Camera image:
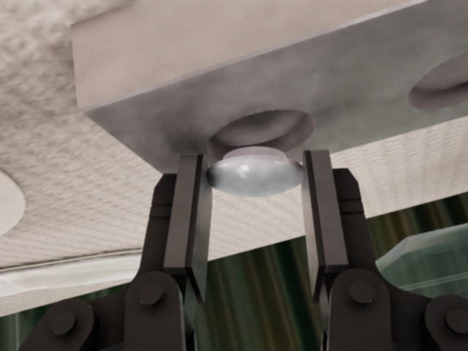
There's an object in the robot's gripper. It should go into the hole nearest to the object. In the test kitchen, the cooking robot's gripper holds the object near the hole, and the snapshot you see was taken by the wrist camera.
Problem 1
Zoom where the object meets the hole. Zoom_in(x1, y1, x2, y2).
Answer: zoom_in(100, 30, 350, 280)
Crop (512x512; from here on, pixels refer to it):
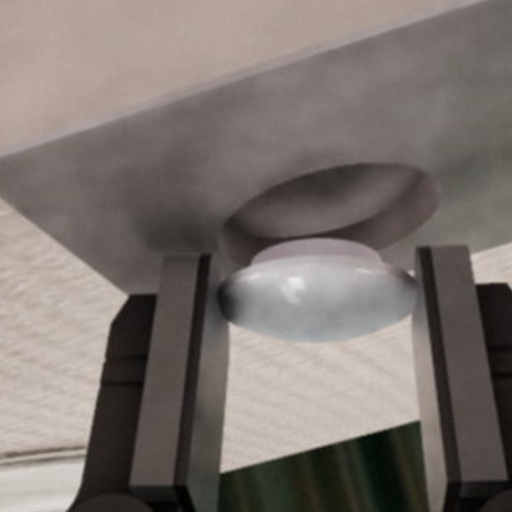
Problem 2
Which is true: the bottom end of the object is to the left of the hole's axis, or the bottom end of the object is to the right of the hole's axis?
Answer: left
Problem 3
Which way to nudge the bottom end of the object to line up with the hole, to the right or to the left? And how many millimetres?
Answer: 4 mm right
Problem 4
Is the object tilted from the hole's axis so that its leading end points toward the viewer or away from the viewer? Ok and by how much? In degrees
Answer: 2 degrees away
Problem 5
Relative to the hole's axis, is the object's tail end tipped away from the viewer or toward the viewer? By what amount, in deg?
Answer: 2 degrees toward
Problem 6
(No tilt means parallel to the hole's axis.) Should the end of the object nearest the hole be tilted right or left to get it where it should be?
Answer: left
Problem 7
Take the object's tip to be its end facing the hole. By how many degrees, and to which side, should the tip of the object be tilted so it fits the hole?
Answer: 11° to the left
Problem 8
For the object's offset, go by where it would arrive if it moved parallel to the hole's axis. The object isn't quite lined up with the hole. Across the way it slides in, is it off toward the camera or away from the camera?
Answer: toward
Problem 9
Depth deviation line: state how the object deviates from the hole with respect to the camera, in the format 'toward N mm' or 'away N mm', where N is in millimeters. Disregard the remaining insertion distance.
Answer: toward 4 mm
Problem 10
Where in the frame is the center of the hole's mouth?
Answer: [330, 222]
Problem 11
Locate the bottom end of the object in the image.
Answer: [316, 265]
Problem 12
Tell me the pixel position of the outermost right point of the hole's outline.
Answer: [442, 194]
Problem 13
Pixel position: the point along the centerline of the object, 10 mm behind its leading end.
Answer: [318, 330]
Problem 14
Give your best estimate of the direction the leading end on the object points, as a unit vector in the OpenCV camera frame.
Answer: [-0.01, -0.93, 0.36]
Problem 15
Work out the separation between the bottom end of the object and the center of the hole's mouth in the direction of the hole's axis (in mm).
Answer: 8
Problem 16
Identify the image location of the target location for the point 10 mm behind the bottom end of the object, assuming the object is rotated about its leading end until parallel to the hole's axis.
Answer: [331, 328]
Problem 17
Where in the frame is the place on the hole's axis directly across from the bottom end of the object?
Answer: [341, 269]
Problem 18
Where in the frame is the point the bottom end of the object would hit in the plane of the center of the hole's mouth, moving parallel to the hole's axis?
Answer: [304, 218]
